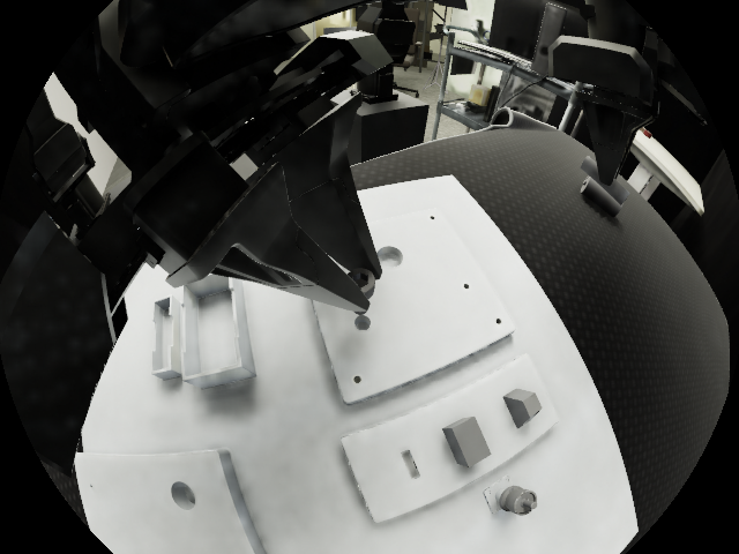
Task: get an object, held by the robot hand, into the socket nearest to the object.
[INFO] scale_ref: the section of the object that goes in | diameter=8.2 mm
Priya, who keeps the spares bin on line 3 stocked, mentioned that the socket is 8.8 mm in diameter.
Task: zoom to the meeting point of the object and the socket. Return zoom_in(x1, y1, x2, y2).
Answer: zoom_in(310, 240, 430, 360)
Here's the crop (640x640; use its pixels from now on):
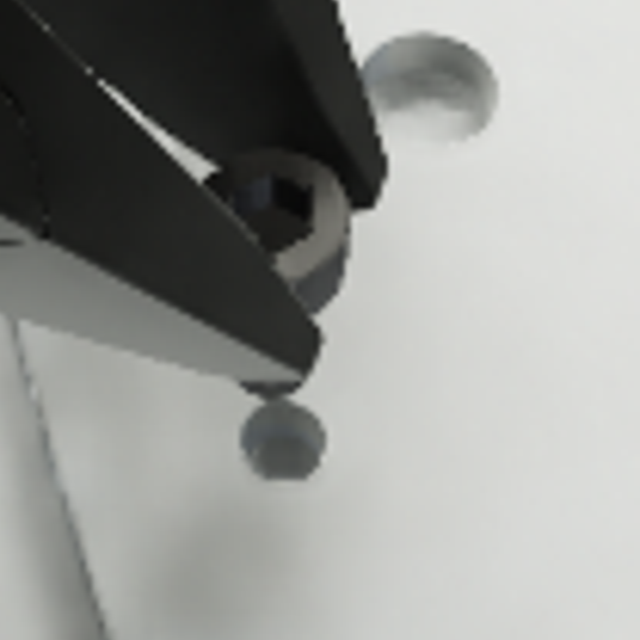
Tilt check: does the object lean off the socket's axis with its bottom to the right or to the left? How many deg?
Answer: 0.2° left
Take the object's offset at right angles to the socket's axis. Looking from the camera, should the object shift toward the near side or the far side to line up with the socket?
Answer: Near side
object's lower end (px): (271, 361)
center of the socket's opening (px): (283, 441)
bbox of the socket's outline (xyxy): [240, 402, 326, 480]
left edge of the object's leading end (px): (228, 361)
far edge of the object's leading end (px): (271, 323)
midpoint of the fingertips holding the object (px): (303, 278)
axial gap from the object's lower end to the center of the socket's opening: 11.0 mm
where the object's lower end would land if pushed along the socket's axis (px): (272, 407)
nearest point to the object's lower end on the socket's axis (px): (283, 397)
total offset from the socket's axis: 4.0 mm
